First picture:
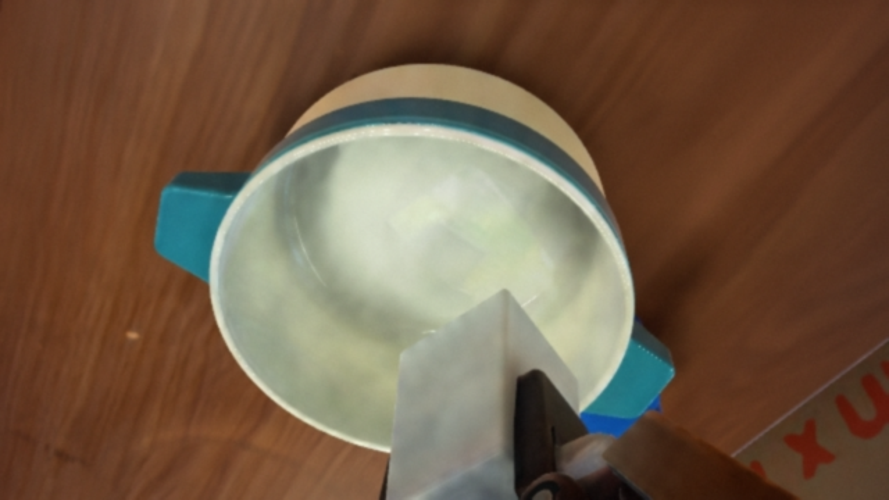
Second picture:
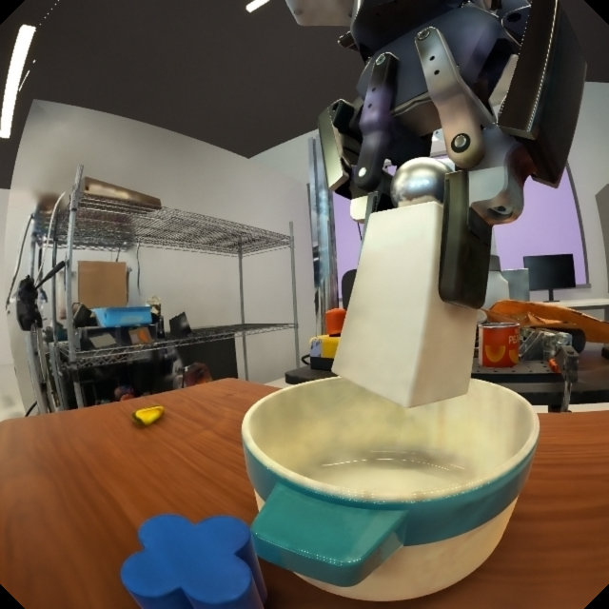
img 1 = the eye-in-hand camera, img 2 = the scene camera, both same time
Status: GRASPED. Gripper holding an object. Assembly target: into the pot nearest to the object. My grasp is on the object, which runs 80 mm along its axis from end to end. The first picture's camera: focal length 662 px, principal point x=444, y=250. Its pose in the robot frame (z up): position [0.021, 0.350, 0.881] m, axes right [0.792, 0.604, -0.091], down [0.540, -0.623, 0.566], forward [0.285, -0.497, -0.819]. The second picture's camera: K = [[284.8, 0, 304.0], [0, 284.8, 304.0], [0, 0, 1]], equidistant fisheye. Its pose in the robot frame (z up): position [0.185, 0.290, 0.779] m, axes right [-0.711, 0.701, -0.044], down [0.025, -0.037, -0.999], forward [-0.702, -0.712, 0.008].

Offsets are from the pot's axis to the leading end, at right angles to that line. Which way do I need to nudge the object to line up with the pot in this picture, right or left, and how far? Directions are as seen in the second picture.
Left, 3.6 mm
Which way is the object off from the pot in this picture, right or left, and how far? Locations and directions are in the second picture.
Right, 3.6 mm
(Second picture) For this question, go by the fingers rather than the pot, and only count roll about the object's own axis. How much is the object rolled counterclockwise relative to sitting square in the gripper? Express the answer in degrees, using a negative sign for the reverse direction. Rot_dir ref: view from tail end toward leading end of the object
-1
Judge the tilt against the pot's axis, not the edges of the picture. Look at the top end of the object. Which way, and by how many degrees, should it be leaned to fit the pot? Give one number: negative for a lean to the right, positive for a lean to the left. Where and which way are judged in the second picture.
+11°
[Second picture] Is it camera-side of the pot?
Yes.
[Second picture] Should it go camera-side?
No.
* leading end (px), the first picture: x=489, y=366
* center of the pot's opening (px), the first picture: x=416, y=322
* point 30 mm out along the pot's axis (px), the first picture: x=402, y=399
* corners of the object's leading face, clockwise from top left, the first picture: x=398, y=351, x=506, y=285, x=580, y=382, x=474, y=439
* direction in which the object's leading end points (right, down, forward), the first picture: [0.07, -0.39, 0.92]
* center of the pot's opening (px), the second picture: x=390, y=406
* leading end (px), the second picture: x=400, y=385
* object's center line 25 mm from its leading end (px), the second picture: x=414, y=312
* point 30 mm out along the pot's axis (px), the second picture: x=391, y=337
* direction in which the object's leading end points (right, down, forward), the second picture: [-0.15, 0.99, 0.03]
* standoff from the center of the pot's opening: 0.0159 m
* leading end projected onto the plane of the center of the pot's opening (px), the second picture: x=399, y=427
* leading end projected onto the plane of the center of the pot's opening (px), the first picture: x=491, y=328
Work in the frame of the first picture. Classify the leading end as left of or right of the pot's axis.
right
